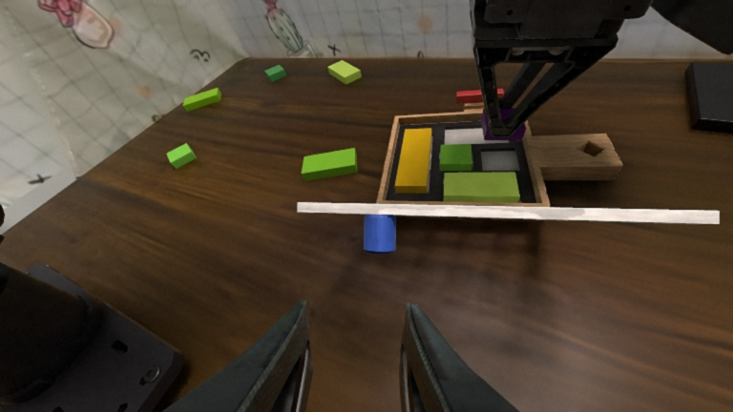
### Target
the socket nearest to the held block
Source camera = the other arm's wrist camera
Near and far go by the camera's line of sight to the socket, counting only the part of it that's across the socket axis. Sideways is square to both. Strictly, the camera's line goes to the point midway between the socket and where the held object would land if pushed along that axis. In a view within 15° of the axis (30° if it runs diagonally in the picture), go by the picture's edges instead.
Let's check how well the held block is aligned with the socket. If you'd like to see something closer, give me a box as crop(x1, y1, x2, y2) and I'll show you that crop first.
crop(440, 100, 540, 200)
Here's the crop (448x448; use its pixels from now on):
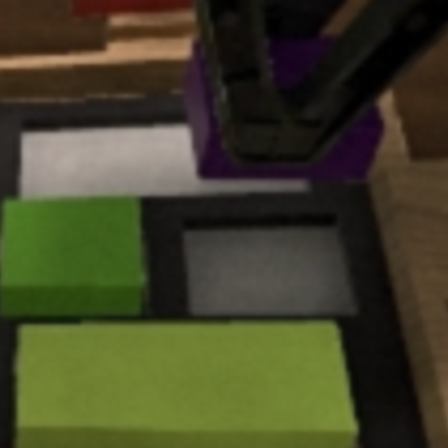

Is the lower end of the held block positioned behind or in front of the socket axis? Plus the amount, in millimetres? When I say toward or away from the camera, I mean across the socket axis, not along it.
in front, 6.6 mm

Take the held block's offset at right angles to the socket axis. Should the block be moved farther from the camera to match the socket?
Yes

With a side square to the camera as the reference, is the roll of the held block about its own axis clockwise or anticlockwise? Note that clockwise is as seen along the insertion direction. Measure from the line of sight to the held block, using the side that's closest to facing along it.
anticlockwise

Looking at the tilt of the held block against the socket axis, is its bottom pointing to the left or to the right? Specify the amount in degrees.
left, 5°

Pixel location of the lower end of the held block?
(269, 133)

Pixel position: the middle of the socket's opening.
(265, 263)

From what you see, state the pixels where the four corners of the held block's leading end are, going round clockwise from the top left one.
(181, 88), (339, 87), (366, 182), (196, 181)

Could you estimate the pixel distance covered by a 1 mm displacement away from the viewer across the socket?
3.4

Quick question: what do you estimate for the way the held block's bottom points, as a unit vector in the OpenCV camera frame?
[0.11, 0.63, 0.77]

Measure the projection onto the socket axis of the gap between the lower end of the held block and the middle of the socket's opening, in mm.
35.2 mm

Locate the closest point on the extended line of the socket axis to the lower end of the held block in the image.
(295, 112)

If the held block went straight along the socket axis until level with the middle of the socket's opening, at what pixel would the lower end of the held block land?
(242, 283)

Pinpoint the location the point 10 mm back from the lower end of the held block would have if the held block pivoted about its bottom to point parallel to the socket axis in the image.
(278, 84)
